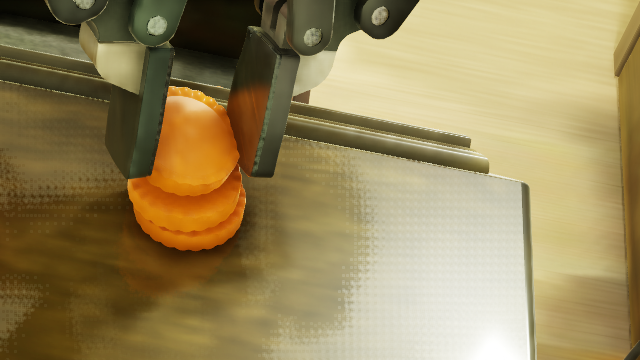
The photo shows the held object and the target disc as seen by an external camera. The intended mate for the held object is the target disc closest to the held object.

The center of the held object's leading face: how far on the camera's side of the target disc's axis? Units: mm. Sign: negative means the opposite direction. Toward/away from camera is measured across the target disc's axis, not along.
-2.9

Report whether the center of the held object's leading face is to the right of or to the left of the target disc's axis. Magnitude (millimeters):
left, 2.9 mm

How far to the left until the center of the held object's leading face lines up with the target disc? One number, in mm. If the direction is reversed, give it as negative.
-2.9

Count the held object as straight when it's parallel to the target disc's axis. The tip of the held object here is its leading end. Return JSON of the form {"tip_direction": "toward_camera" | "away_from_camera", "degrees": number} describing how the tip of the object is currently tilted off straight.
{"tip_direction": "away_from_camera", "degrees": 9}
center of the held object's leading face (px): (179, 146)
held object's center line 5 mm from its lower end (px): (184, 137)
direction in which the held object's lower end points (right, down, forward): [-0.41, 0.49, 0.77]
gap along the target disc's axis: 7.4 mm
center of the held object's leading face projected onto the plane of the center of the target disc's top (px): (176, 164)
